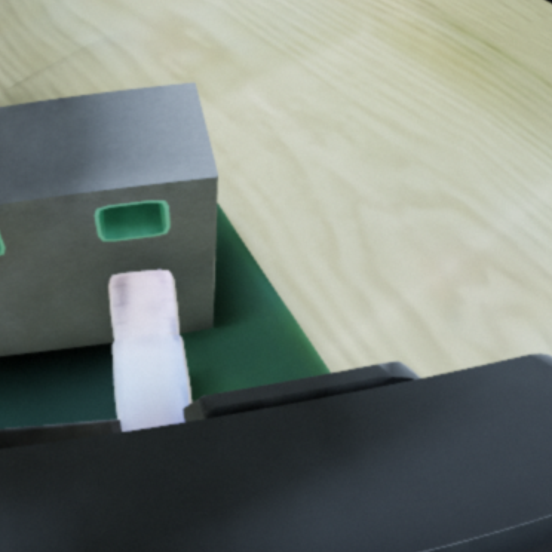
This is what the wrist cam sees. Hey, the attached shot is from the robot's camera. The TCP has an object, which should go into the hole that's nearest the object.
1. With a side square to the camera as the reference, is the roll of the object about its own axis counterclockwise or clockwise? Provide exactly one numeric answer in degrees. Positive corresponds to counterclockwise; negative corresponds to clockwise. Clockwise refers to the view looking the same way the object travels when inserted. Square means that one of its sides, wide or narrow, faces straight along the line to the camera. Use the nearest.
-1

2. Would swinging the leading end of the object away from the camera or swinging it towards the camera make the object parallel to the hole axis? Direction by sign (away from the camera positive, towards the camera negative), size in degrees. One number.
-6

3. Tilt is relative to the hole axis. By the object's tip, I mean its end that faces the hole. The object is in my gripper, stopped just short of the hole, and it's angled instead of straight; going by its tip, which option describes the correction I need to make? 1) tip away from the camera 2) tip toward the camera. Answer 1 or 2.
2

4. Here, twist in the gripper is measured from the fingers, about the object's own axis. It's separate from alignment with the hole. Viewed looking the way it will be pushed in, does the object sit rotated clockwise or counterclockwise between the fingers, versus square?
clockwise

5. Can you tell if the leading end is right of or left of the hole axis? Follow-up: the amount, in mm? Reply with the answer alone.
0 mm

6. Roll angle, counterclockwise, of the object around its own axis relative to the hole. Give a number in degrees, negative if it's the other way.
-1

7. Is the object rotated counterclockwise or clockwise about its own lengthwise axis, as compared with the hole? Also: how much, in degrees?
1 degree clockwise

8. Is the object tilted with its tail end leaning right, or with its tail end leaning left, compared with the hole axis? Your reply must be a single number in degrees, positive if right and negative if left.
-1

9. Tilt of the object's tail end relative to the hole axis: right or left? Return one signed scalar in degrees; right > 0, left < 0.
-1

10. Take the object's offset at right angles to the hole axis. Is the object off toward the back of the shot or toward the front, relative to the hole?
Toward the back

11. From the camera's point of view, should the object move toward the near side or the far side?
Toward the near side.

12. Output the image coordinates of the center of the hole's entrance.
[132, 221]

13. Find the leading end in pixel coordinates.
[140, 279]

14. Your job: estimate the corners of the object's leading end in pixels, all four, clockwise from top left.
[108, 269], [171, 264], [171, 288], [112, 294]

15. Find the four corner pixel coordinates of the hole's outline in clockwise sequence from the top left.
[97, 209], [164, 200], [166, 233], [102, 240]

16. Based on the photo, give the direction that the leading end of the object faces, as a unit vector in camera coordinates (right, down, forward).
[-0.11, -0.77, 0.63]

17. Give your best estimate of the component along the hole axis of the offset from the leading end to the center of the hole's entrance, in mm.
14

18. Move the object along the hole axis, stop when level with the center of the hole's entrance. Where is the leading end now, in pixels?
[135, 232]

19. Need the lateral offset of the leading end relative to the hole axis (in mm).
4
